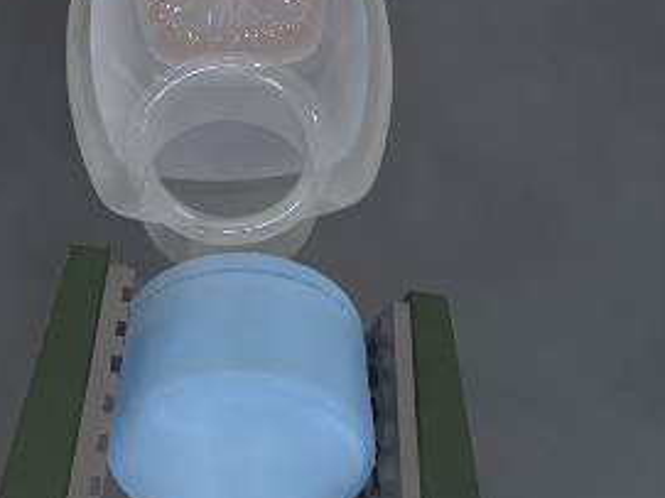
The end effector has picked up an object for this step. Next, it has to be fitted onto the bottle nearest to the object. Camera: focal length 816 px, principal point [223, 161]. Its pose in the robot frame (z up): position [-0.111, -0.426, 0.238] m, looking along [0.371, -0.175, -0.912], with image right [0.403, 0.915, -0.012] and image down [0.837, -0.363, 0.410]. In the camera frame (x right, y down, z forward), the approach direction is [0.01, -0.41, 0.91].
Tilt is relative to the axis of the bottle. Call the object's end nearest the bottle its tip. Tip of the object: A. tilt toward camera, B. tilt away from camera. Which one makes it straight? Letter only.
B

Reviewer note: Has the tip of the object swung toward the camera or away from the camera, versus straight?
The tip has swung 12° toward the camera.

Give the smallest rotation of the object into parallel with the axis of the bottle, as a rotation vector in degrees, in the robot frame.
[-6, -11, 0]

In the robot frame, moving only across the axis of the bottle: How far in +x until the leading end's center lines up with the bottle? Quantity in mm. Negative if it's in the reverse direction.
-12.8

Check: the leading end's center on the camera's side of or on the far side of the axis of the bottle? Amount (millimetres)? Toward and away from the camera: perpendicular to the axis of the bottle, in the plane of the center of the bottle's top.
far side, 13.2 mm

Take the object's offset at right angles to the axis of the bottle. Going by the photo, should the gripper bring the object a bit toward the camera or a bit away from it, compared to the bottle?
A bit toward the camera, 13.2 mm.

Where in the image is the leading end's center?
[241, 338]

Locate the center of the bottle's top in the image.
[229, 154]

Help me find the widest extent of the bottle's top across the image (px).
212 px

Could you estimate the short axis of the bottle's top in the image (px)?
192 px

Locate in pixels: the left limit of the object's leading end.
[122, 336]

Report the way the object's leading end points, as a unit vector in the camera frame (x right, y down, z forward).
[0.03, -0.60, 0.80]

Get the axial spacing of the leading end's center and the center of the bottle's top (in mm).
30.3 mm

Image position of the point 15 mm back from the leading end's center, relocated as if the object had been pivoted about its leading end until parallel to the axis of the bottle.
[243, 418]

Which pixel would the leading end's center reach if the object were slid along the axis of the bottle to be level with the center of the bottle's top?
[240, 227]

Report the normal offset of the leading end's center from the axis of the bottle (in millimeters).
13.3 mm
